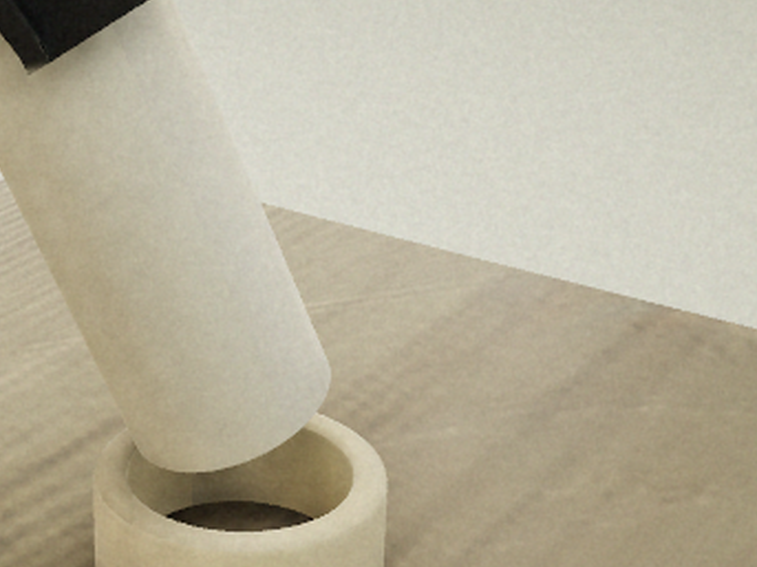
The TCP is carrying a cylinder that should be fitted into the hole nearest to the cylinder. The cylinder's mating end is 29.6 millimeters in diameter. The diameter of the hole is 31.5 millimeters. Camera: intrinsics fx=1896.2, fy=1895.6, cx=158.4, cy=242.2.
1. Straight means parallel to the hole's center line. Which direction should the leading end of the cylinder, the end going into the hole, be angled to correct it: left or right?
left
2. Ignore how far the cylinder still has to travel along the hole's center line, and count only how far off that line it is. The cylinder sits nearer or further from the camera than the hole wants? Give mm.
Further, 3 mm.
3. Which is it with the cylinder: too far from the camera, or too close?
Too far from the camera, 3 mm.
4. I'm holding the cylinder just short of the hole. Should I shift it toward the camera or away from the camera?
I should shift it toward the camera.
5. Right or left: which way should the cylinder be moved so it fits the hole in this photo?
right
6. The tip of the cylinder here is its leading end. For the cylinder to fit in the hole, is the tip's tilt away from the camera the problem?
Yes
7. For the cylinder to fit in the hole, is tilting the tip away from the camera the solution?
No
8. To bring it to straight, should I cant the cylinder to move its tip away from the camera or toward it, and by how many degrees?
Tip toward the camera, 7.5°
